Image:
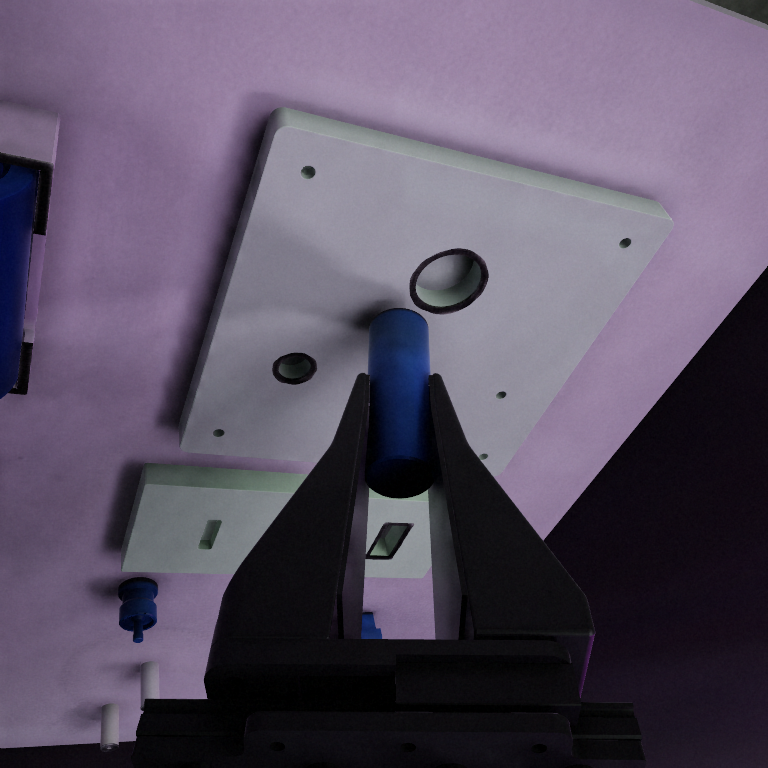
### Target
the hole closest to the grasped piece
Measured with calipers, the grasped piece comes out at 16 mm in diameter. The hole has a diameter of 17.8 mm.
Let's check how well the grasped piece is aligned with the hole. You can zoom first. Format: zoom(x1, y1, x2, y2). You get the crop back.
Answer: zoom(170, 150, 550, 530)
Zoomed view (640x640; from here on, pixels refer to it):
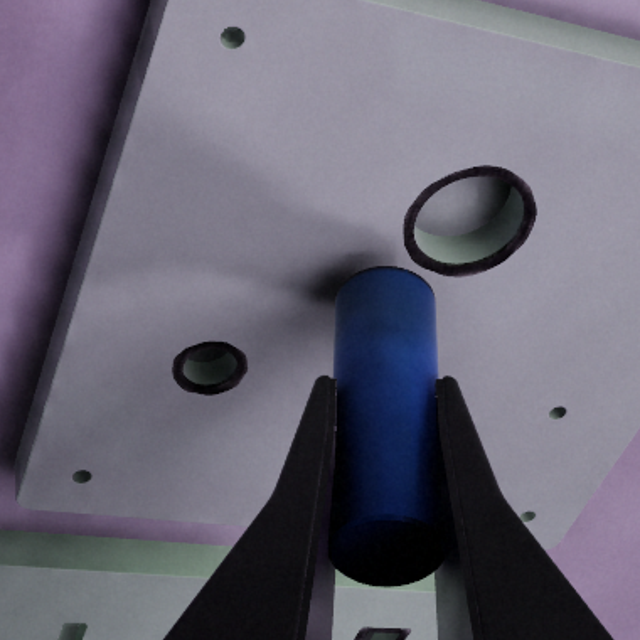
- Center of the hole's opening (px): [469, 222]
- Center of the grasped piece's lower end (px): [385, 301]
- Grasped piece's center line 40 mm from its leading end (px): [386, 496]
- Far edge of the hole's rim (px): [482, 262]
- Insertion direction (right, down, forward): [-0.20, -0.71, 0.68]
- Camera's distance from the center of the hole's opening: 22.3 cm
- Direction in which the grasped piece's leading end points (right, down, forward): [0.01, -0.73, 0.69]
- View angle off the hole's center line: 42°
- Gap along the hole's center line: 0.0056 m
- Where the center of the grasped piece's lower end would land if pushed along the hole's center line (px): [377, 278]
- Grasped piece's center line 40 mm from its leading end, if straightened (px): [446, 491]

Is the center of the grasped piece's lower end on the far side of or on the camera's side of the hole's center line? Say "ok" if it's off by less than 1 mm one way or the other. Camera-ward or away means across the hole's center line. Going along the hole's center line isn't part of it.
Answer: Far side

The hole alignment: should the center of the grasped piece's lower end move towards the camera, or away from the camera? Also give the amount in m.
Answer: Towards, 0.0045 m
